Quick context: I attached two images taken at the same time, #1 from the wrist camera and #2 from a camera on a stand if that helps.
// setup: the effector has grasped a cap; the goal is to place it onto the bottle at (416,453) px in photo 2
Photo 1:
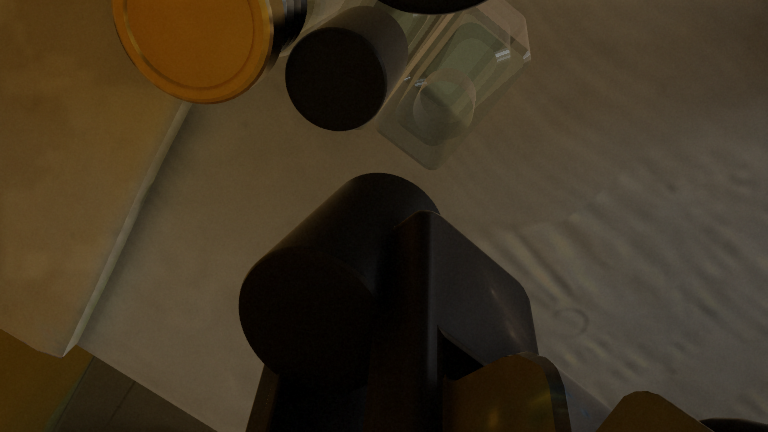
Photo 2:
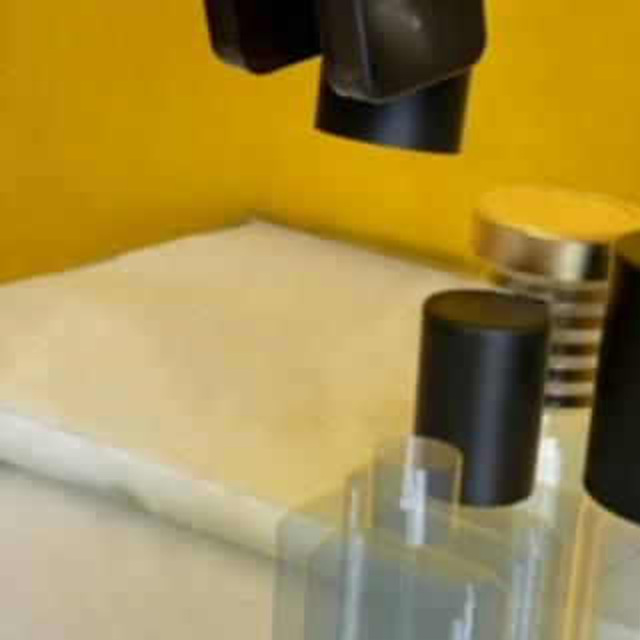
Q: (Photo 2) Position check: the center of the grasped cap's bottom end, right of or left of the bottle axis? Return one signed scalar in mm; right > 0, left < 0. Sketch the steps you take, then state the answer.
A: Leading end at [387, 139], bottle at [416, 453]
Gap along the axis ≈ 41.6 mm
Pushed straight on, it lands at [368, 436]
Its miss has a component of 49.3 px left
Scale that way ≈ 7.19 px/mm
Offset = 49.3 / 7.19 = 6.9 mm
Answer: -6.9
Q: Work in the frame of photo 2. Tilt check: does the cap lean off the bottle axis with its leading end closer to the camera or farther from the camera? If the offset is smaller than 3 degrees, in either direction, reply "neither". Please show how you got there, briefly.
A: If it were straight, the cap would be seen about 77° from end-on
It's seen about 85° from end-on
Its back end leans 85 - 77 = 8° farther from the camera, so its leading end points closer to the camera
Answer: closer
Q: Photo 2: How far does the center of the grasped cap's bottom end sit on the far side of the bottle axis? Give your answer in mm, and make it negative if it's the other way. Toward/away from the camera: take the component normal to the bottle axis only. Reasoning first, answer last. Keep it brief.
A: Photo 2: leading end at [387, 139], bottle at [416, 453]
Photo 1: leading end at [384, 232], bottle at [442, 111]
Let g be the gap along the axis, d the offset away from photo 2's camera, and s the offset to the right in photo 2
s ≈ -6.9 mm
In photo 2 it looks 40.2 mm out along the axis: 0.93 g + 0.38 d + 0.01 s = 40.2
In photo 1 it looks -2.8 mm across the axis (right is positive): -0.97 d - 0.25 s = -2.8
Solving: g = 41.4 mm, d = 4.7 mm
Answer: 4.7
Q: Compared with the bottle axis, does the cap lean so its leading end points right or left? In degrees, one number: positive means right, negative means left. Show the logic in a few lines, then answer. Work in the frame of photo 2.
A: Leading end at [387, 139]
10 mm back along its center line: [397, 60]
If it were straight, that would be at [392, 61]
The difference has a component of 4.8 px right
At about 7.9 px/mm, that's 4.8 / 7.9 = 0.6 mm
Its back end leans asin(0.6 / 10) = 3° that way, so its leading end points left
Answer: -3
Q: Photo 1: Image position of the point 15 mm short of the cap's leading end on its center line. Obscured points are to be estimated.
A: [349, 277]
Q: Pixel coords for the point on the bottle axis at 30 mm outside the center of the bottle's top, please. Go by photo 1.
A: [425, 165]
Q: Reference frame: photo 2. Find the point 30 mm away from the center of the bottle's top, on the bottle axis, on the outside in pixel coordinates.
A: [433, 242]
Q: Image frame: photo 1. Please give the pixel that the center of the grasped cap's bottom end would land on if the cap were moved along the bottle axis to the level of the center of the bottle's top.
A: [419, 141]
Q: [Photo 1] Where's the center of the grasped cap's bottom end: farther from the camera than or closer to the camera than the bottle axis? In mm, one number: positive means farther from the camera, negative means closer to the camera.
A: 7.9
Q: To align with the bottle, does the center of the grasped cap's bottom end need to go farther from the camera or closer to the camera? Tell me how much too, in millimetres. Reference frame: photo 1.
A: 7.9 mm closer
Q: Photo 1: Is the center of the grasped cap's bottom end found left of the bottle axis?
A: yes
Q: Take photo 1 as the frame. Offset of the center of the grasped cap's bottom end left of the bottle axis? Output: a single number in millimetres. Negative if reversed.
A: 2.6
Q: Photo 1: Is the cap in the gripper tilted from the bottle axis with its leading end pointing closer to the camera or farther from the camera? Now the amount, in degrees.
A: 1 degree farther
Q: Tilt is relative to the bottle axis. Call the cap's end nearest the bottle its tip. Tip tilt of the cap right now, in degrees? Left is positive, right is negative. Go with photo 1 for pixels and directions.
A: -8°
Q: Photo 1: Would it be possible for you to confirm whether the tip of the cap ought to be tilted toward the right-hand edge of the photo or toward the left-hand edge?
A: It ought to be tilted toward the left-hand edge.
